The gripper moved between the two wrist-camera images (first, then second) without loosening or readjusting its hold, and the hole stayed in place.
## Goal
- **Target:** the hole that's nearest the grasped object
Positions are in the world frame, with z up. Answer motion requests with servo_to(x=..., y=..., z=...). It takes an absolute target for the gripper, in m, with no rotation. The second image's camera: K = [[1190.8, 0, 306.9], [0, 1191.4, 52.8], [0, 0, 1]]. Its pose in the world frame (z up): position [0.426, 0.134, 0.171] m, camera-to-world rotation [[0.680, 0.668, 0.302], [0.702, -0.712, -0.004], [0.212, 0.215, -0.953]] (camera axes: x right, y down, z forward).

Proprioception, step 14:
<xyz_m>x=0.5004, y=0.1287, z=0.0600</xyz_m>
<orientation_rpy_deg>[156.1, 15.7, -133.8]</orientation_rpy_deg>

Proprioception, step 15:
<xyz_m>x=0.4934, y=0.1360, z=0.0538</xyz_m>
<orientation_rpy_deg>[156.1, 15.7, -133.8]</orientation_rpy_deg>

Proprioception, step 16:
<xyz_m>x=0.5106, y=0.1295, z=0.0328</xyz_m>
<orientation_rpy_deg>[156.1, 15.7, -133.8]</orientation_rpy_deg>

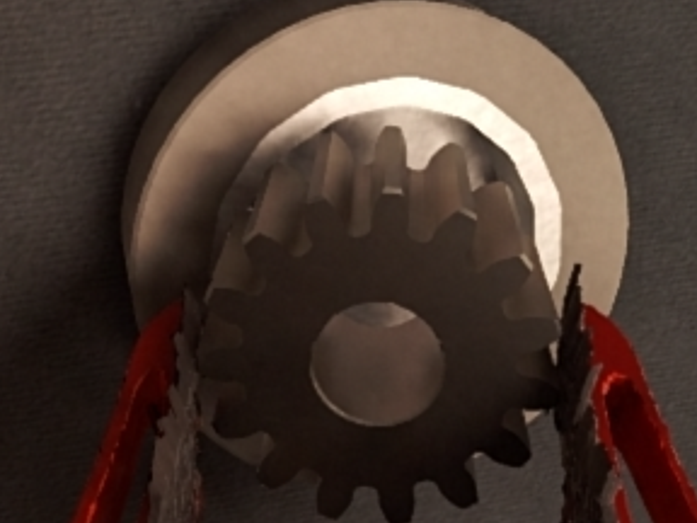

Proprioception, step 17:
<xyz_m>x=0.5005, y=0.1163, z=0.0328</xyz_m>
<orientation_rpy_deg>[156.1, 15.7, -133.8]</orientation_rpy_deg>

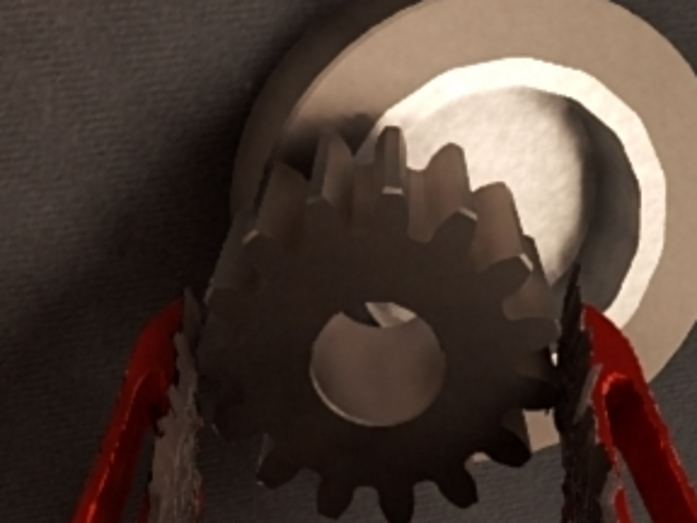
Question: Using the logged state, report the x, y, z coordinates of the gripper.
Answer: x=0.5005, y=0.1163, z=0.0328
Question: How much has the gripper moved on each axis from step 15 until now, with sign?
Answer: x=0.0071, y=-0.0197, z=-0.0210
